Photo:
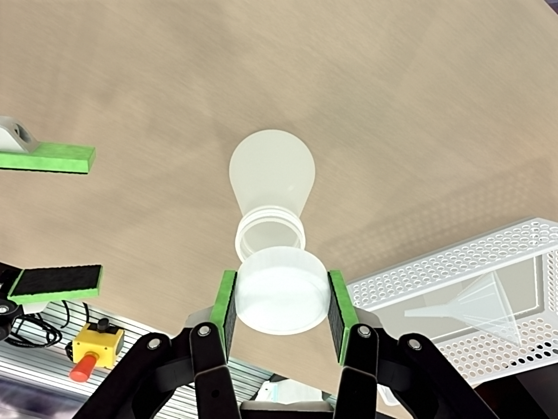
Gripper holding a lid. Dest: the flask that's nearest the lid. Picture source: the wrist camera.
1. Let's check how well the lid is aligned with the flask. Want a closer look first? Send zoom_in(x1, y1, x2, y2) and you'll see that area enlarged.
zoom_in(180, 160, 350, 330)
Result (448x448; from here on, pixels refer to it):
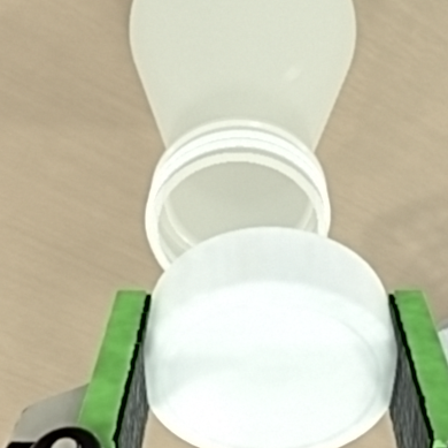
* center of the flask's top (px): [239, 232]
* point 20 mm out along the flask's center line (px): [238, 282]
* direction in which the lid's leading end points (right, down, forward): [0.00, -0.52, 0.85]
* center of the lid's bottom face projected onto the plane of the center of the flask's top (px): [266, 256]

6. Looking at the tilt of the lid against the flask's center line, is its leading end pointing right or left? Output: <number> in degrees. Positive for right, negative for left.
+1

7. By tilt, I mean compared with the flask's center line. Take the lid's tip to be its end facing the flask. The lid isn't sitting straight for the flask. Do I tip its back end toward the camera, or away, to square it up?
Toward

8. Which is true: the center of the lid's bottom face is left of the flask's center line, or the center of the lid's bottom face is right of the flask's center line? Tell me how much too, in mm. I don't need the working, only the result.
right, 6.9 mm

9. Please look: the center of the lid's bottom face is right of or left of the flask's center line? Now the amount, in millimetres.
right, 6.9 mm

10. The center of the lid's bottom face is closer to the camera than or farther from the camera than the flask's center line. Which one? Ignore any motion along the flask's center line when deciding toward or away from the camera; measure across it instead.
farther

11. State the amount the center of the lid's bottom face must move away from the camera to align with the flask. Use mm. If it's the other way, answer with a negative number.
-7.3
